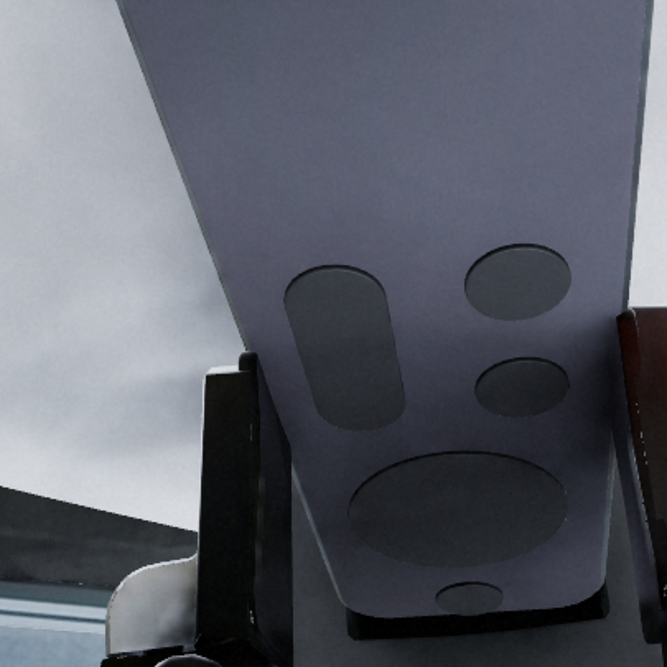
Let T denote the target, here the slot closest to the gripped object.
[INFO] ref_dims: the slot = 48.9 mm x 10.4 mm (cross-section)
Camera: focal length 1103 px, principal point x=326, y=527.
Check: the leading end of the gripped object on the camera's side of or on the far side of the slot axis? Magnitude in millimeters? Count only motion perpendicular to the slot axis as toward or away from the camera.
0.7 mm to the far side
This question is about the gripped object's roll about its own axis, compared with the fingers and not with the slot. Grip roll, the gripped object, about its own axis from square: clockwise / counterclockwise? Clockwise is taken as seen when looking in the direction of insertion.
Clockwise
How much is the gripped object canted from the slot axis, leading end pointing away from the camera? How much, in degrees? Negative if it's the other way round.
-4
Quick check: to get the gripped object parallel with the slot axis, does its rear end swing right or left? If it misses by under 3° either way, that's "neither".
neither
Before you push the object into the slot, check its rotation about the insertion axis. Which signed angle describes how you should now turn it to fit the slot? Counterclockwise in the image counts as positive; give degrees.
+2°
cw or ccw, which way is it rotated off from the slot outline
cw
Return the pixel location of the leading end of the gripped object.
x=471, y=596
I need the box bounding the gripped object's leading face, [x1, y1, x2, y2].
[369, 570, 579, 622]
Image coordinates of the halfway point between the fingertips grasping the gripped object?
x=434, y=351
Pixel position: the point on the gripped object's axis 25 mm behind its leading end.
x=462, y=528
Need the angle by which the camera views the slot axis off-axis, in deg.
22
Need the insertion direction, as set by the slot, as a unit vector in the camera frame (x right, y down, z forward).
[0.19, 0.44, 0.88]
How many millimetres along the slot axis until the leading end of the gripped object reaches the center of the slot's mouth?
3.9 mm
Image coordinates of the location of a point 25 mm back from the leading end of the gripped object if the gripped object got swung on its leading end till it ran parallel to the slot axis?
x=461, y=538
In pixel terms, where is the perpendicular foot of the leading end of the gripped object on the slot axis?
x=473, y=599
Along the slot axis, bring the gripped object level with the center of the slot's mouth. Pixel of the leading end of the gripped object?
x=473, y=604
